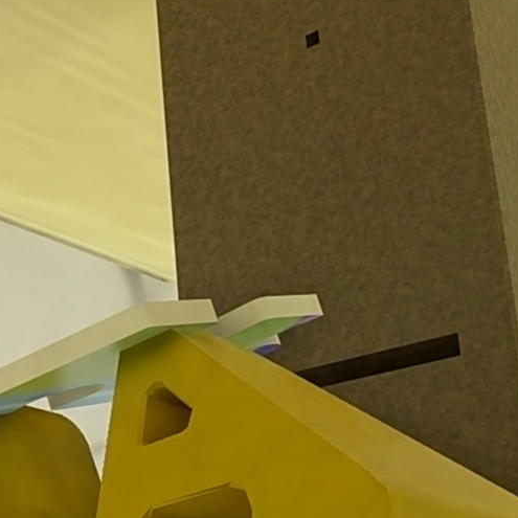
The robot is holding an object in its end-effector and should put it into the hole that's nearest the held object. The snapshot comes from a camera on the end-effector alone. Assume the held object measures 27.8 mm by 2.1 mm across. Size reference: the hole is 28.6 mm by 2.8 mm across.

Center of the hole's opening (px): [349, 369]
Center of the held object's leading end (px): [259, 346]
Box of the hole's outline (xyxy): [251, 332, 460, 402]
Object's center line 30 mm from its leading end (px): [91, 364]
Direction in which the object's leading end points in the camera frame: [0.63, -0.07, 0.77]
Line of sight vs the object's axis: 30°
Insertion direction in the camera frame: [0.66, 0.17, 0.73]
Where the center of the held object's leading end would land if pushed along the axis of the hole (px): [358, 379]
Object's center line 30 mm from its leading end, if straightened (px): [81, 286]
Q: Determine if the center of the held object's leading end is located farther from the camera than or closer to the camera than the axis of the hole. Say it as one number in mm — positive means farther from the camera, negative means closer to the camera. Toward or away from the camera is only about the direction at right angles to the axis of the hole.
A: -2
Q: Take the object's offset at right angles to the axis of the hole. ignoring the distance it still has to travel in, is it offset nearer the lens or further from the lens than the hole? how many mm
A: nearer the lens, 2 mm
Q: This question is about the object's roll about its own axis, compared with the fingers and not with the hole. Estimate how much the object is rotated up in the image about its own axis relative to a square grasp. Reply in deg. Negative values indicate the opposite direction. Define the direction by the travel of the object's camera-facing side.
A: -1
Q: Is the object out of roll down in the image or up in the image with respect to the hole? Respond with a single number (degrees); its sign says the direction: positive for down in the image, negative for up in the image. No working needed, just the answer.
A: -7
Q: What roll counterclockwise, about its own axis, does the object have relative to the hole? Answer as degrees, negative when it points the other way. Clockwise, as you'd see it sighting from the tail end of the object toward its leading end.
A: 7
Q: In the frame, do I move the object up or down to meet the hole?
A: up
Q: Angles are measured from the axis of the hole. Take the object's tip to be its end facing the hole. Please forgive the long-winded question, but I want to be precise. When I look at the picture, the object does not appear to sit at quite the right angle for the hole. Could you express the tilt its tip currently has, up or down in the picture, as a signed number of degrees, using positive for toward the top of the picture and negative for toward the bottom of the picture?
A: +12°
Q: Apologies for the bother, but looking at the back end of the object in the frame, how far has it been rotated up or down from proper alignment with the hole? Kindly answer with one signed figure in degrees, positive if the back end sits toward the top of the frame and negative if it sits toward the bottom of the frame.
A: -12°
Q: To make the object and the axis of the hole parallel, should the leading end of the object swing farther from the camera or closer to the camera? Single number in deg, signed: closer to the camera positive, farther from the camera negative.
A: 7
